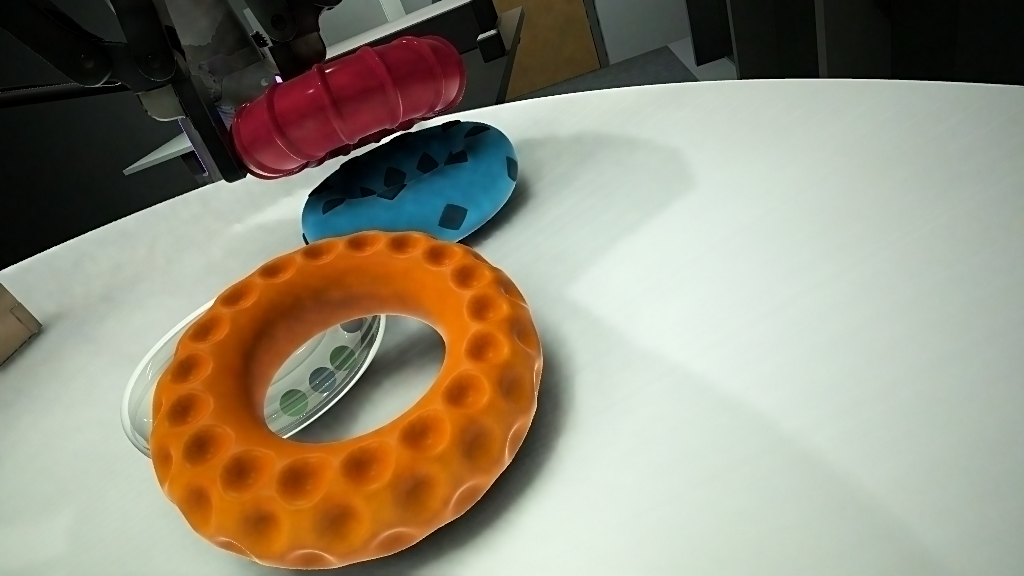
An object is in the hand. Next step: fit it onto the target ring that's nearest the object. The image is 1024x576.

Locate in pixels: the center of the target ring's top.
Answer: (396, 158)

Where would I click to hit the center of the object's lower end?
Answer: (367, 143)

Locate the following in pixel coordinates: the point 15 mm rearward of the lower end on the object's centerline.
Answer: (351, 107)

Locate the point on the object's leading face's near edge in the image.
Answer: (363, 138)

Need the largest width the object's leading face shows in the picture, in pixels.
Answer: 207 px

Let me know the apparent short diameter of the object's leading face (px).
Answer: 11 px

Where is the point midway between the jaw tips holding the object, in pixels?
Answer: (281, 156)

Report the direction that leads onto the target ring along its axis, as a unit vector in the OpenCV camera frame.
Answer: [0.32, 0.80, 0.51]

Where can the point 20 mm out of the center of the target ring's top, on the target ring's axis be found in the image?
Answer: (375, 113)

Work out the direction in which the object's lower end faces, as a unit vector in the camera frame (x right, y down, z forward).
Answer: [0.37, 0.89, 0.27]

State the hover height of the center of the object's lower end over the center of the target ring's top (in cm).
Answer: 1.12 cm

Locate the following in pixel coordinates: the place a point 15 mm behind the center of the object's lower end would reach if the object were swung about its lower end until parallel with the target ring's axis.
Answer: (350, 108)

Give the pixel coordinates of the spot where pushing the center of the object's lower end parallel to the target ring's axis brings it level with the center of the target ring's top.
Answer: (379, 167)

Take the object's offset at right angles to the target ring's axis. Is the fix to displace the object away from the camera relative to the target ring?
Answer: Yes

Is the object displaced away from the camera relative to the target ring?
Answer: No

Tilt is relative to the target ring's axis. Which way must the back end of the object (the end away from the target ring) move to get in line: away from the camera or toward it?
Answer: Toward it

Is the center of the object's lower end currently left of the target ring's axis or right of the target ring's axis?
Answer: left

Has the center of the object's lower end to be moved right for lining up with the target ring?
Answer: yes
